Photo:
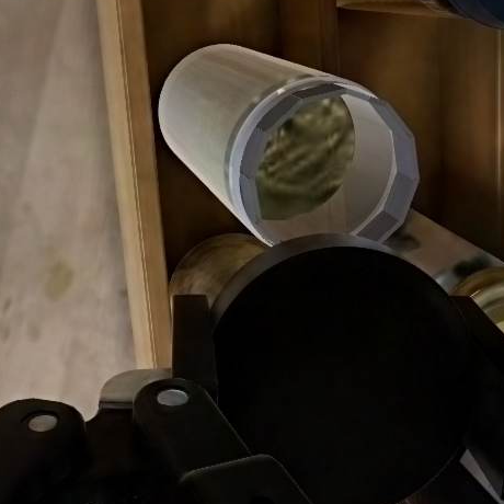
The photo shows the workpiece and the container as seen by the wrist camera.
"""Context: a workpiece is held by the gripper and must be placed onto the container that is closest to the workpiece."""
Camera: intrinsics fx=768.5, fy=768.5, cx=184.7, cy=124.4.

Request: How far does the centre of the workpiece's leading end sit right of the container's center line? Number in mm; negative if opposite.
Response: -18
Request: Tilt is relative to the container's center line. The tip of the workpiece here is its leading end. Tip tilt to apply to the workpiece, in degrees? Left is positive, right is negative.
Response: +11°
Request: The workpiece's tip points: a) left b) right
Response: b
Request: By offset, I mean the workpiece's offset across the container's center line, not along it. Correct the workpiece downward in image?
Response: No
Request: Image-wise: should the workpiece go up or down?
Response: Up
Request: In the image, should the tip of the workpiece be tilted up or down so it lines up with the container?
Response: up
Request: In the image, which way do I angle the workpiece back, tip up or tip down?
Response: Tip up
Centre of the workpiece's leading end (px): [326, 359]
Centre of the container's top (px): [336, 179]
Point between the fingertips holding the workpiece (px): [315, 332]
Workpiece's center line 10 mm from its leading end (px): [338, 379]
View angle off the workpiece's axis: 24 deg
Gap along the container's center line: 38 mm
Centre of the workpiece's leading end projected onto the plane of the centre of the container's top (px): [263, 284]
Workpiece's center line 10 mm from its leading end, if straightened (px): [348, 385]
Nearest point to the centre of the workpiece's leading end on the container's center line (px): [416, 229]
